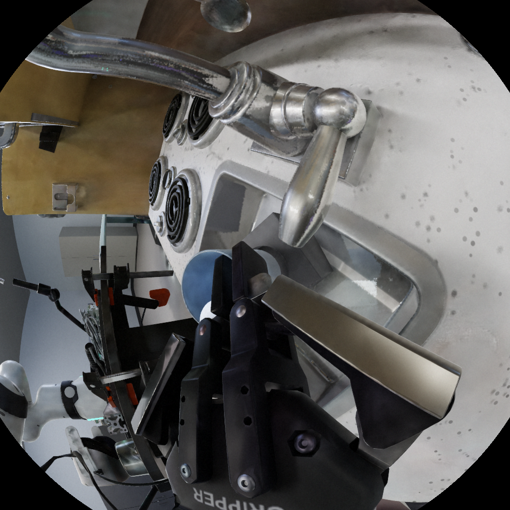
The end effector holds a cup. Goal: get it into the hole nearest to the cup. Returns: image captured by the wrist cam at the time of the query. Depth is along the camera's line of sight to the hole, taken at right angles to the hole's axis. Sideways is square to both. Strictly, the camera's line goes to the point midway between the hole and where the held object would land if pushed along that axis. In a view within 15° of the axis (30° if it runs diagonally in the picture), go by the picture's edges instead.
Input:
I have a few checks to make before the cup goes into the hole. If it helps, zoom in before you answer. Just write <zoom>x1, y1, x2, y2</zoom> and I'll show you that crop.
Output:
<zoom>210, 220, 310, 320</zoom>
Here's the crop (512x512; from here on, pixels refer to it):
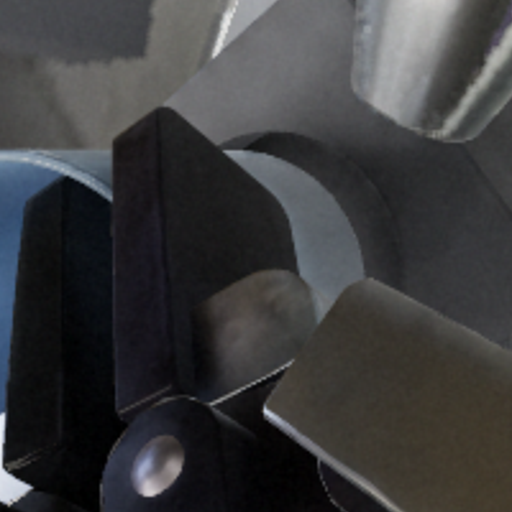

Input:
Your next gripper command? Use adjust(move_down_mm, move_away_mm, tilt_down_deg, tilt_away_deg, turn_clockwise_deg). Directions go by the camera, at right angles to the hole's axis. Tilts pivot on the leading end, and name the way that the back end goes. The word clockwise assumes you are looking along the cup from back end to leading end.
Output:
adjust(0.0, 0.8, 0, 5, 0)
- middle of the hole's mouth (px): [275, 264]
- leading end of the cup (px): [242, 278]
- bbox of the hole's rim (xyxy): [160, 131, 402, 391]
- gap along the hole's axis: 13.9 mm
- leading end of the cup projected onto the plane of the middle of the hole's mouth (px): [278, 262]
